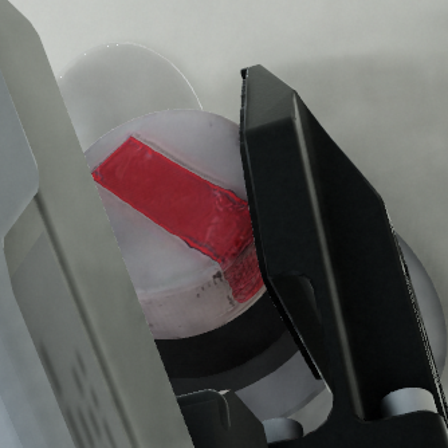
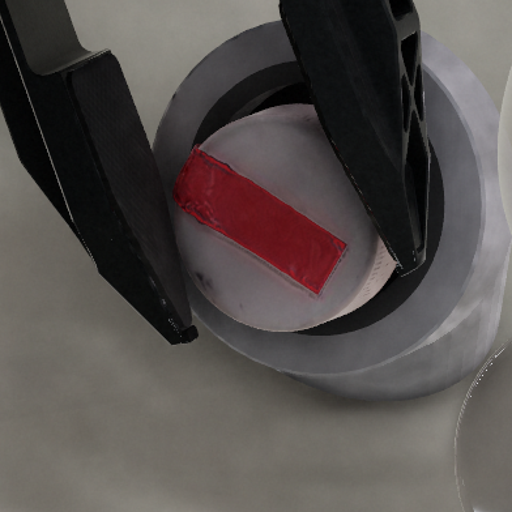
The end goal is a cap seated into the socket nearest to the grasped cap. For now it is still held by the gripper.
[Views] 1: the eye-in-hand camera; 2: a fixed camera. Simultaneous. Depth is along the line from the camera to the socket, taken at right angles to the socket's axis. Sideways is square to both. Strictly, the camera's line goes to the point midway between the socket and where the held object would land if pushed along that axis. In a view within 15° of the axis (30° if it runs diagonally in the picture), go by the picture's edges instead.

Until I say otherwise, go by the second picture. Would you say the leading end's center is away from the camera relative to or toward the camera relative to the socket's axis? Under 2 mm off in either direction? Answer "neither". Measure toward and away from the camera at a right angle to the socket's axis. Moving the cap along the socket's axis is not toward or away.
neither

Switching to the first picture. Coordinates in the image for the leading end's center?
(180, 240)

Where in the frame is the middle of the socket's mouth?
(195, 270)

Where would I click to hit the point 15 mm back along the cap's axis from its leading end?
(155, 191)

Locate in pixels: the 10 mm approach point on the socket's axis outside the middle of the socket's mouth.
(180, 241)

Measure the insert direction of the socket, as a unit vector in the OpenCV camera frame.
[0.30, 0.62, 0.72]

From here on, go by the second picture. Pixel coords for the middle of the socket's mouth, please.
(312, 198)

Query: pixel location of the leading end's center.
(302, 212)

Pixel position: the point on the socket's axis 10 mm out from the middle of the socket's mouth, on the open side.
(292, 204)

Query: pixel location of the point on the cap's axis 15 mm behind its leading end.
(272, 224)

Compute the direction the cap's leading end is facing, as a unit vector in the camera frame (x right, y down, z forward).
[0.41, -0.10, 0.91]

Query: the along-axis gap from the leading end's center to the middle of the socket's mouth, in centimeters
0.77 cm

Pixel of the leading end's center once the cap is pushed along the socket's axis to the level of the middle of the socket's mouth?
(318, 207)

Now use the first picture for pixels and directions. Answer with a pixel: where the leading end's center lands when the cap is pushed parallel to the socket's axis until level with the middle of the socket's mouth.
(192, 262)
